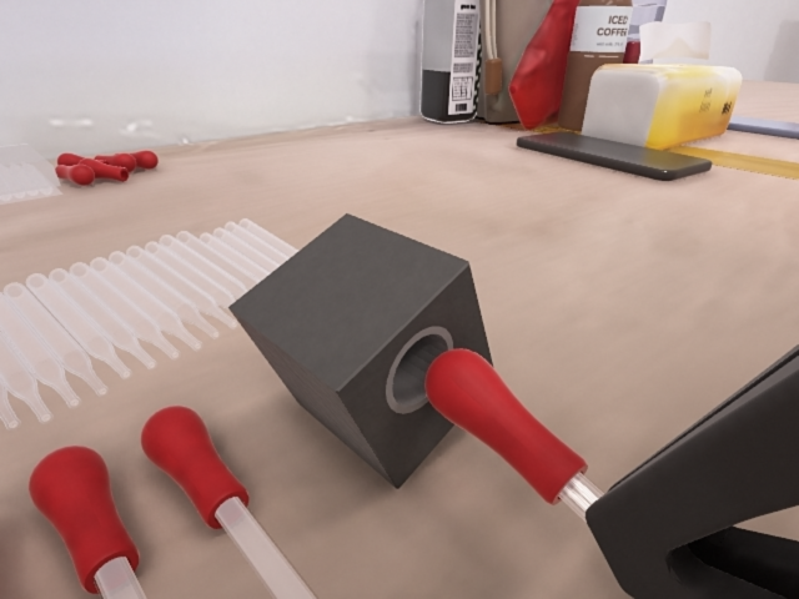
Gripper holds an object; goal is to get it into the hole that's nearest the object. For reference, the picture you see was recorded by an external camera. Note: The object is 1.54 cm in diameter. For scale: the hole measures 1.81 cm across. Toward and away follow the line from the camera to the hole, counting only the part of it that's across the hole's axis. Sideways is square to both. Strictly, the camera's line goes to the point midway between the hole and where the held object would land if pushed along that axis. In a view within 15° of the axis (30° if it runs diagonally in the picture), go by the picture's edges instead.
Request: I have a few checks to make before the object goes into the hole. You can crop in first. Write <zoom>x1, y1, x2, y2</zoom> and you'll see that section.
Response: <zoom>340, 229, 710, 599</zoom>
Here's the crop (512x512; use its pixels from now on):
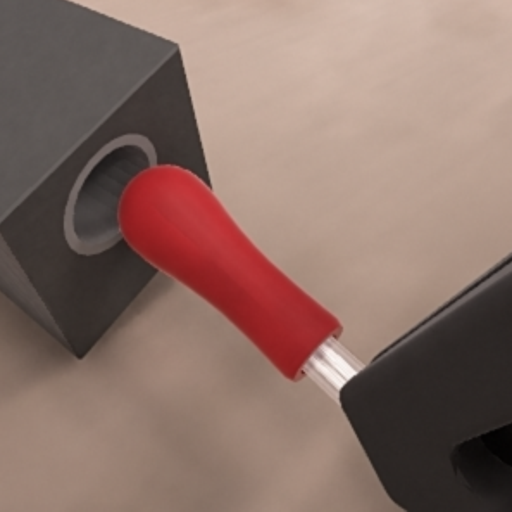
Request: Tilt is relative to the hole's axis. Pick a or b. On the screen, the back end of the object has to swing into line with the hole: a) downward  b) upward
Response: b
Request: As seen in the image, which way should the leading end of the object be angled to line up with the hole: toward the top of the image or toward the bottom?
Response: bottom
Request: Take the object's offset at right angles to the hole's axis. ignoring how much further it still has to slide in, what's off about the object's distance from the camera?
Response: it's too far
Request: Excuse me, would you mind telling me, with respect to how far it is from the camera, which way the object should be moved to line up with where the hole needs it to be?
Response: Nearer the camera
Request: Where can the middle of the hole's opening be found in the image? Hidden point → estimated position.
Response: [113, 195]
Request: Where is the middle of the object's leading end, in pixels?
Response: [134, 184]
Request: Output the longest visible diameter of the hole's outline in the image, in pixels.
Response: 111 px
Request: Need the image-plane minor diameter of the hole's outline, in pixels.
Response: 61 px
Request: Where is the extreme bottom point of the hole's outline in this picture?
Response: [84, 243]
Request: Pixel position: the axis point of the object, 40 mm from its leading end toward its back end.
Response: [333, 368]
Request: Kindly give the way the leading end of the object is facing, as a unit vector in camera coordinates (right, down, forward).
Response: [-0.61, -0.53, 0.58]
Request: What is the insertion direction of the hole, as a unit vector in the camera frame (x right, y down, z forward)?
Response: [-0.69, -0.35, 0.63]
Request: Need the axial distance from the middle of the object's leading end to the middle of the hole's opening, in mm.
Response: 1 mm
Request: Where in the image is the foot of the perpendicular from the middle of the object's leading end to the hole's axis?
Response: [119, 199]
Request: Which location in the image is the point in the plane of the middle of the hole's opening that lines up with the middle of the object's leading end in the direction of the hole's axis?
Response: [128, 180]
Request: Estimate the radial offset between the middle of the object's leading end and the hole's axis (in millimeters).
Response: 4 mm
